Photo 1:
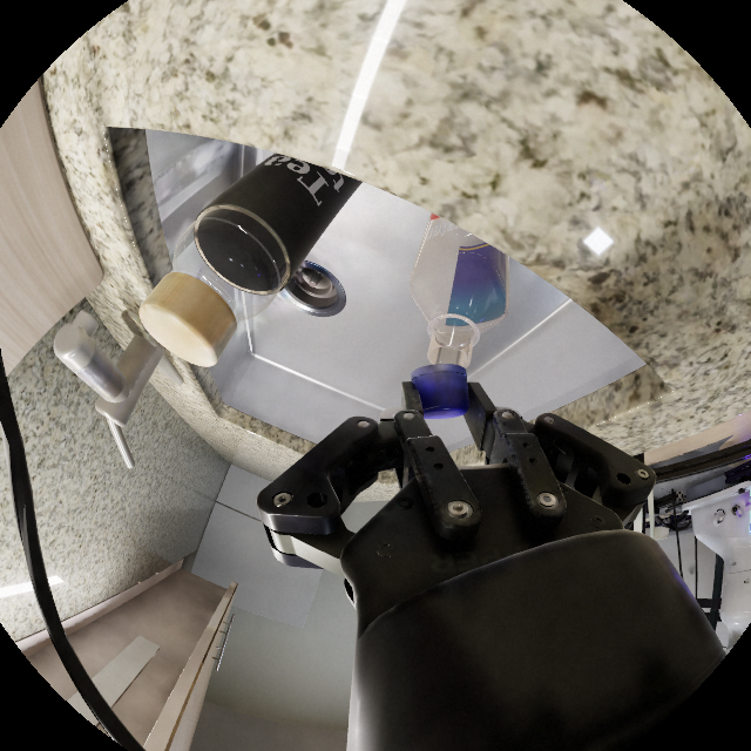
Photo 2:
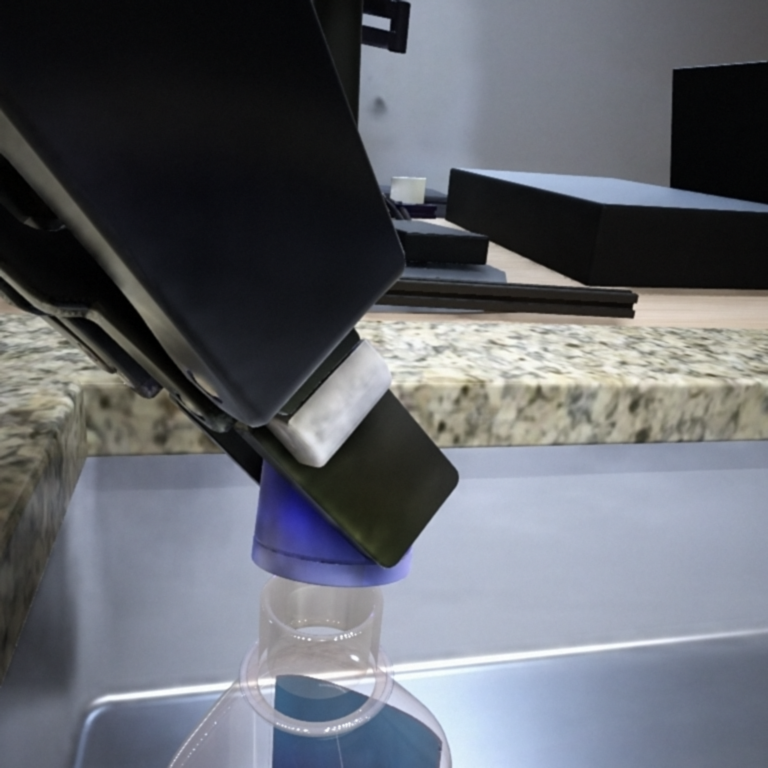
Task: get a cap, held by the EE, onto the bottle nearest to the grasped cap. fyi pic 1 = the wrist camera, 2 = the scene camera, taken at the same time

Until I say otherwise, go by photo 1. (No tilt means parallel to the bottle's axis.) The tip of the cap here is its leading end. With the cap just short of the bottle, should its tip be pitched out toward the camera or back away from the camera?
Back away from the camera
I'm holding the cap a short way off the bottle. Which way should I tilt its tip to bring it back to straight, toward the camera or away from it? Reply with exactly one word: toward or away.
away
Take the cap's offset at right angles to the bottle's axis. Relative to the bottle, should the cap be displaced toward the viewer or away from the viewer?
Away from the viewer
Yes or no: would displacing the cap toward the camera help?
No
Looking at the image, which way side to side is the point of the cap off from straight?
Left
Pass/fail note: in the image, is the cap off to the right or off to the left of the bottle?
Off to the left
